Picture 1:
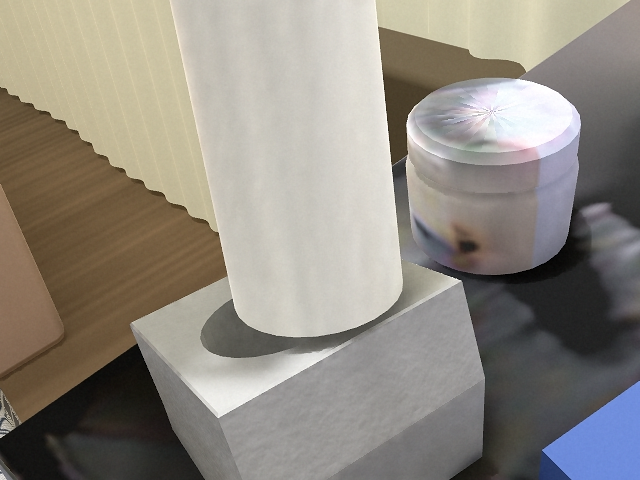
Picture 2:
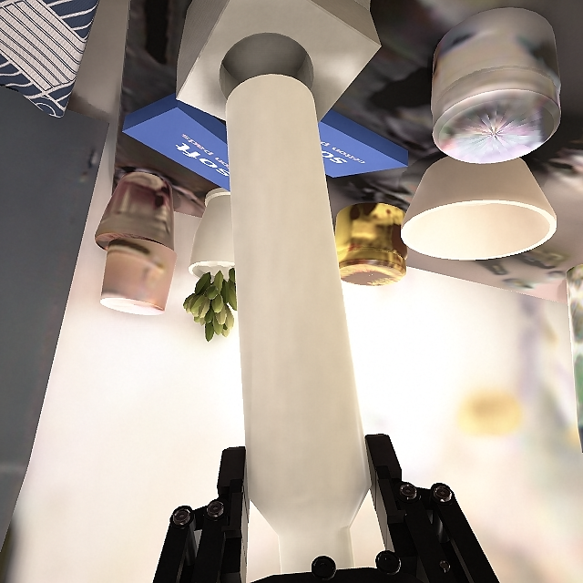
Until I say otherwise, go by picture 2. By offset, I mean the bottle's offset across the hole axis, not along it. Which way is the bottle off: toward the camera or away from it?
Away from the camera, 12.7 mm.

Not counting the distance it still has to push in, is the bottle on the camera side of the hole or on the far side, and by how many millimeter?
On the far side, 12.7 mm.

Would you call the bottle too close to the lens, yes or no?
No

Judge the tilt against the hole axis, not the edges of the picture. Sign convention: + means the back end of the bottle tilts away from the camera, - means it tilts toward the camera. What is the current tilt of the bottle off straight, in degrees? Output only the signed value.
+9.2

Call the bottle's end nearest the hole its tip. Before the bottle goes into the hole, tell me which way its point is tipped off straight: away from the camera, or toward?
Toward

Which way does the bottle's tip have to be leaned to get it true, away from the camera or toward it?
Away
